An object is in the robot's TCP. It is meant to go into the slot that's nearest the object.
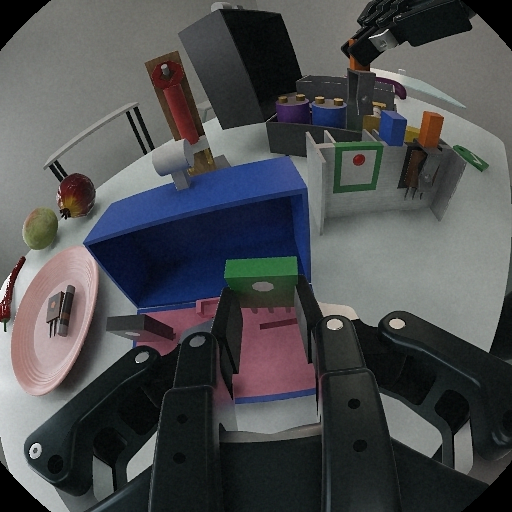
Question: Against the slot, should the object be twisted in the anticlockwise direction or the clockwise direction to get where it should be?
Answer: anticlockwise

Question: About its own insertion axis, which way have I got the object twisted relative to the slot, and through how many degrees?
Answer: Clockwise, through 8 degrees.

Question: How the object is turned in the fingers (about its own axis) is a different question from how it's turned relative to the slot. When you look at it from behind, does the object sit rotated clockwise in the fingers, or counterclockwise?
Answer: clockwise

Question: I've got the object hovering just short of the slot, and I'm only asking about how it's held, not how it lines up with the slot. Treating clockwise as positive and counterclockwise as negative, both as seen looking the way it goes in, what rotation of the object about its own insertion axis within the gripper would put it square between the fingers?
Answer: -7°

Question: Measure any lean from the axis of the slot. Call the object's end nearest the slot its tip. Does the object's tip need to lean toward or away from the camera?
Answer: It needs to lean toward the camera.

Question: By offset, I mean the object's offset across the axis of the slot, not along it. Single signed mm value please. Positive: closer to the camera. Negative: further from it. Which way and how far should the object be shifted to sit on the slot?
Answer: 5.8

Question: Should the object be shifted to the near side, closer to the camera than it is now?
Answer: Yes

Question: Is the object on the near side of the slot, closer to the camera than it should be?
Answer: No

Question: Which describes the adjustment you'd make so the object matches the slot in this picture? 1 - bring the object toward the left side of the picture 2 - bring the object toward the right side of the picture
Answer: 2

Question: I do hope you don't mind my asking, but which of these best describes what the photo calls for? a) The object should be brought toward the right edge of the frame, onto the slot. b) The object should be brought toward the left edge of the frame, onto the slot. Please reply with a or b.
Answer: a
